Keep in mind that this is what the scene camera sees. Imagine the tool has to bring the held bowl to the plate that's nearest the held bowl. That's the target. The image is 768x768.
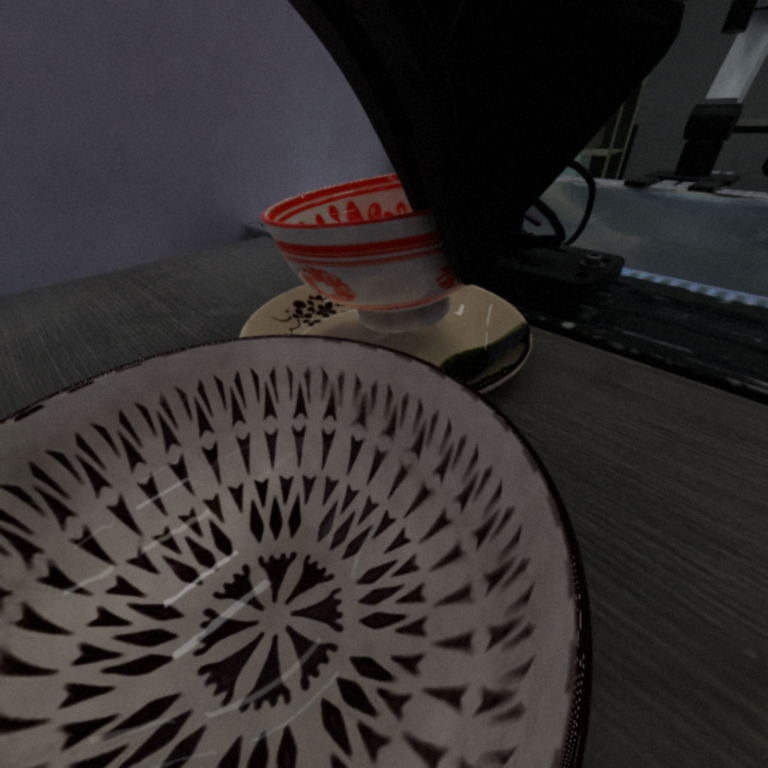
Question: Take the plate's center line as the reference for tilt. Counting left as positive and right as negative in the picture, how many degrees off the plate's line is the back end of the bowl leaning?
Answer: 7°
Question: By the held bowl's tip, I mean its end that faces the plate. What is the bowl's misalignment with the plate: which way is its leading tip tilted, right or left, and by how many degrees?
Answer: Right, 7 degrees
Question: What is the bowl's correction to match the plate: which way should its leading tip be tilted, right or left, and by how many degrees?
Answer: Left, 7 degrees
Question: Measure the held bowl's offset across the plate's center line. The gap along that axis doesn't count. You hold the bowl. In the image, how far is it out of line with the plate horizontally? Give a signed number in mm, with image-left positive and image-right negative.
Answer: -11 mm
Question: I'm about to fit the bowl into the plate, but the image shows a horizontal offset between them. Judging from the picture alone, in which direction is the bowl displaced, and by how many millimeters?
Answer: Right, 11 mm.
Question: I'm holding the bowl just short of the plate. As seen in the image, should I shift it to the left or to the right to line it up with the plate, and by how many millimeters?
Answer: To the left, 11 mm
